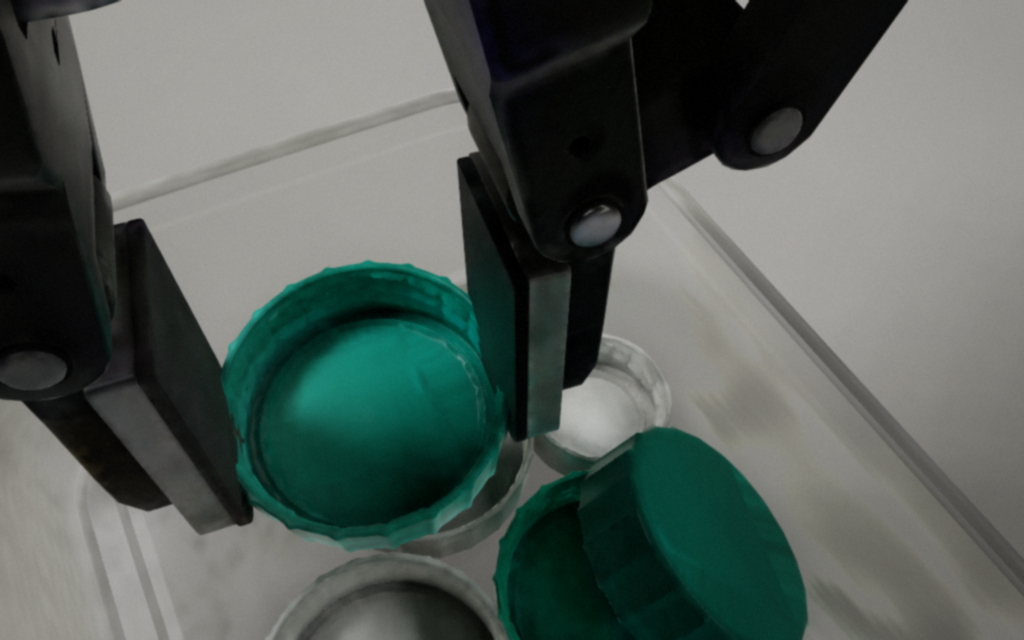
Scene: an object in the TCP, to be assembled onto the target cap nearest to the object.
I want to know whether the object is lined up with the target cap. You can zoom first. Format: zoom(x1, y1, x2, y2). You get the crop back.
zoom(160, 40, 760, 640)
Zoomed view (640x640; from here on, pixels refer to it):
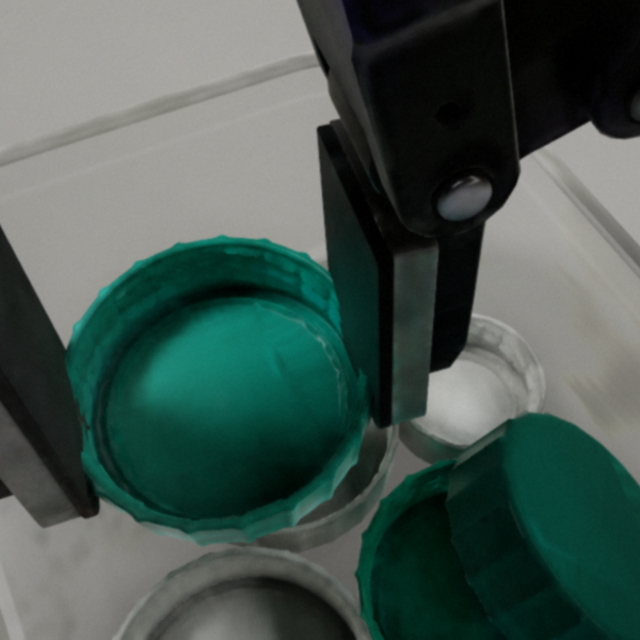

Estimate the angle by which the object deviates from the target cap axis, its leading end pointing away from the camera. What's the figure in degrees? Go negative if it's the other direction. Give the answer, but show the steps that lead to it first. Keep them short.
If it were straight, the object would be seen about 28° from end-on
It's seen about 24° from end-on
Its top leans 28 - 24 = 4° closer to the camera, so its leading end points farther from the camera
So: 4

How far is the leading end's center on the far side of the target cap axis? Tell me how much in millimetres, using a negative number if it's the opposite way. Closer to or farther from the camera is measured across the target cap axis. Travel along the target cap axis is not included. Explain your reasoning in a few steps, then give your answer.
Leading end at (229, 404), target cap at (282, 417)
Gap along the axis ≈ 20.6 mm
Pushed straight on, it lands at (240, 464)
Its miss has a component of 39.7 px closer to the camera
Scale that way ≈ 5.57 px/mm
Offset = 39.7 / 5.57 = 7.1 mm
So: -7.1

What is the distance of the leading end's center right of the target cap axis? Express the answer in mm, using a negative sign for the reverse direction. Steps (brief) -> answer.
Leading end at (229, 404), target cap at (282, 417)
Gap along the axis ≈ 20.6 mm
Pushed straight on, it lands at (240, 464)
Its miss has a component of 47.3 px left
Scale that way ≈ 6.16 px/mm
Offset = 47.3 / 6.16 = 7.7 mm
So: -7.7

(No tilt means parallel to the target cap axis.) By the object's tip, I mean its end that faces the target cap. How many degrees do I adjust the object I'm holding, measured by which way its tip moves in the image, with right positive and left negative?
-2°

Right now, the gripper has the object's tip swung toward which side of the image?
Right

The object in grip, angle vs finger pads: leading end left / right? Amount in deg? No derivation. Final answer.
0°
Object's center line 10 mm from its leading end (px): (220, 375)
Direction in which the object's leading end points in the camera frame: [-0.04, 0.49, 0.87]
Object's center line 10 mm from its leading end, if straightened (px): (222, 369)
